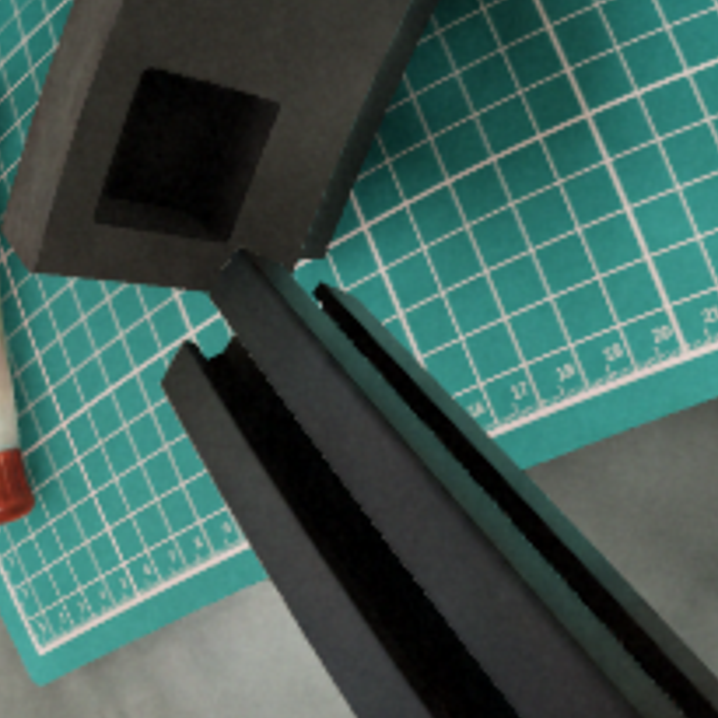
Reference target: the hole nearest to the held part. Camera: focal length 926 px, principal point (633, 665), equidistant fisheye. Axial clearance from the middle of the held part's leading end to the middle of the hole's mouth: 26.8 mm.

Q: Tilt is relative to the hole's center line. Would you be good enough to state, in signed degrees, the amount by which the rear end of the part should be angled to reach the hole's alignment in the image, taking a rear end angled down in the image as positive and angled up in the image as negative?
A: -1.7°

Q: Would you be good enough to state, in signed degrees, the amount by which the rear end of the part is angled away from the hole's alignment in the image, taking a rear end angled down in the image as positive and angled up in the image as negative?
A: +1.7°

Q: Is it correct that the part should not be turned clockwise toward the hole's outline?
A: Yes

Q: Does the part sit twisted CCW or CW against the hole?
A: It sits twisted 10.2° CW.

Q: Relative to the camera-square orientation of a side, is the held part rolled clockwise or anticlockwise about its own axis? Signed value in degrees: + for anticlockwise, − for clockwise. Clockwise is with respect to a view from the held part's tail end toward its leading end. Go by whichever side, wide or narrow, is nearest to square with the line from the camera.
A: 27.2

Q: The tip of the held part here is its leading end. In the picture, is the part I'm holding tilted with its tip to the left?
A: No

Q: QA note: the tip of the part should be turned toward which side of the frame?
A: Left

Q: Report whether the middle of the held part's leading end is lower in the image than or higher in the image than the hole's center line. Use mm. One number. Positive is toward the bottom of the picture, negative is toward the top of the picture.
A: 16.3
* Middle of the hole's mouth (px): (187, 159)
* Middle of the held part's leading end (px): (260, 340)
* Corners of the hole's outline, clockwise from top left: (145, 65), (282, 103), (228, 244), (91, 223)
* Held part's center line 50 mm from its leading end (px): (458, 599)
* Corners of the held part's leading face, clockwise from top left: (236, 245), (360, 298), (282, 424), (157, 388)
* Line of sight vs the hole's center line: 25.5°
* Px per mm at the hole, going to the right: 7.1
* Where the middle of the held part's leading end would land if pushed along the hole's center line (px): (184, 272)
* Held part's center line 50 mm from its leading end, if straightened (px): (504, 558)
